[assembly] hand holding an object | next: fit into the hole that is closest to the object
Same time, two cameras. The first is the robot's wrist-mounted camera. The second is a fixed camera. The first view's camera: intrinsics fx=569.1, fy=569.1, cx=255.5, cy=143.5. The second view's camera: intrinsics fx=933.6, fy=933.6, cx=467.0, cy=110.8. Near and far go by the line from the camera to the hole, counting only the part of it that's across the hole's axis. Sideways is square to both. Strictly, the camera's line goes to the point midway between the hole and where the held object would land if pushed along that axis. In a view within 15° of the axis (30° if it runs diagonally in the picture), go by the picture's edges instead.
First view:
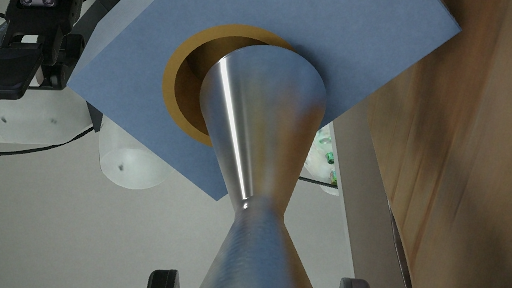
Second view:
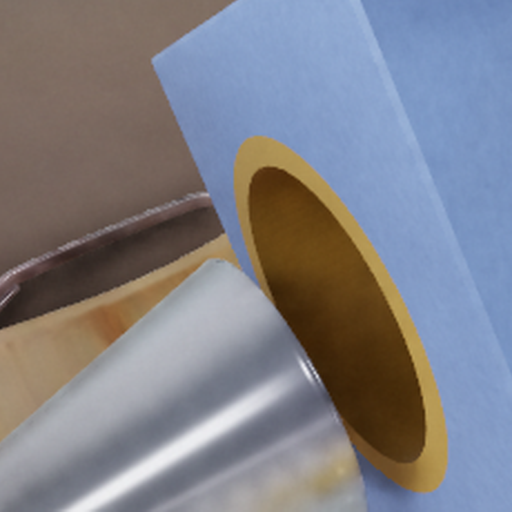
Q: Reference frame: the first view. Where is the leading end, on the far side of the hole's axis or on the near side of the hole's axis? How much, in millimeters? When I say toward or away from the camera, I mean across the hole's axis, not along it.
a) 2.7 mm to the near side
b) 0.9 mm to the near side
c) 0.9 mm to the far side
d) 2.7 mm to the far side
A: a

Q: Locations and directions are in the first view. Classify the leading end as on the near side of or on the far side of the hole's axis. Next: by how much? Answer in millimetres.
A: Near side, 2.7 mm

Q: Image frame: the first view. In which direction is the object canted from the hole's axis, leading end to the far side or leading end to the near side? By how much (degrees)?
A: Far side, 1°

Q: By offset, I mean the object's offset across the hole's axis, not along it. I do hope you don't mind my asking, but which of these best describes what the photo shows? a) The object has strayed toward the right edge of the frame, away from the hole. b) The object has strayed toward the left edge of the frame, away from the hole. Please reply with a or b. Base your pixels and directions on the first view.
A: a

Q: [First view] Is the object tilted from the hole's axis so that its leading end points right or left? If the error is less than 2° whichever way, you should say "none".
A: none
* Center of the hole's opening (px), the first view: x=236, y=92
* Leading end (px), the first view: x=262, y=102
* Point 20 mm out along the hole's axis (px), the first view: x=234, y=121
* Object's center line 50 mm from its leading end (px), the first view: x=260, y=188
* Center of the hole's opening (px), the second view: x=328, y=315
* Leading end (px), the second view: x=279, y=401
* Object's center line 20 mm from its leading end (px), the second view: x=154, y=477
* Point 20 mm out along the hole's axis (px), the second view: x=206, y=384
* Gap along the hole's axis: 10.6 mm
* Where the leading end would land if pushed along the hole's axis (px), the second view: x=339, y=366
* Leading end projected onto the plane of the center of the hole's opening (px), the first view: x=262, y=87

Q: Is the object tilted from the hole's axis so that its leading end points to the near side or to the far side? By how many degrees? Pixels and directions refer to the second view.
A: Far side, 2°
